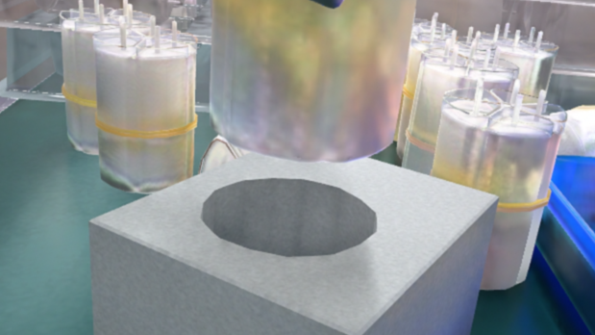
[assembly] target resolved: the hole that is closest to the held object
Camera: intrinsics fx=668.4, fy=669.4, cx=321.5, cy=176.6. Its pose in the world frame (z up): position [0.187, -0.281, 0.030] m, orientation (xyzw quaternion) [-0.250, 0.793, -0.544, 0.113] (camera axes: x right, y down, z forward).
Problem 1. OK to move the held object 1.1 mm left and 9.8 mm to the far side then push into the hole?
Yes. It's already straight, so go ahead.

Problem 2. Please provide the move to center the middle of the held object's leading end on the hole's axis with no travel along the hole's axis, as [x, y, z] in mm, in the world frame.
[6.1, -7.7, 0.0]

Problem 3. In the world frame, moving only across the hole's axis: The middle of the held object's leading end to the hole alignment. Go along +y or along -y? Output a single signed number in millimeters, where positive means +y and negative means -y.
-7.7

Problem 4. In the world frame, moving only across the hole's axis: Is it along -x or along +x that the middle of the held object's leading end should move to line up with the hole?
+x
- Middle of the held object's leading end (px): (301, 132)
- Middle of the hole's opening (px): (289, 212)
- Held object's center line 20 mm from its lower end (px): (310, 36)
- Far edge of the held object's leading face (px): (303, 106)
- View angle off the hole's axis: 64°
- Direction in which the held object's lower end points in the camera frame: [-0.10, 0.92, 0.38]

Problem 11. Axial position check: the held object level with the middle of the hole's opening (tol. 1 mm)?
No
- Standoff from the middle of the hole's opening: 23.4 mm
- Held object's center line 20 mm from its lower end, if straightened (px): (309, 36)
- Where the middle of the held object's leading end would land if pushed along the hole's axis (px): (293, 232)
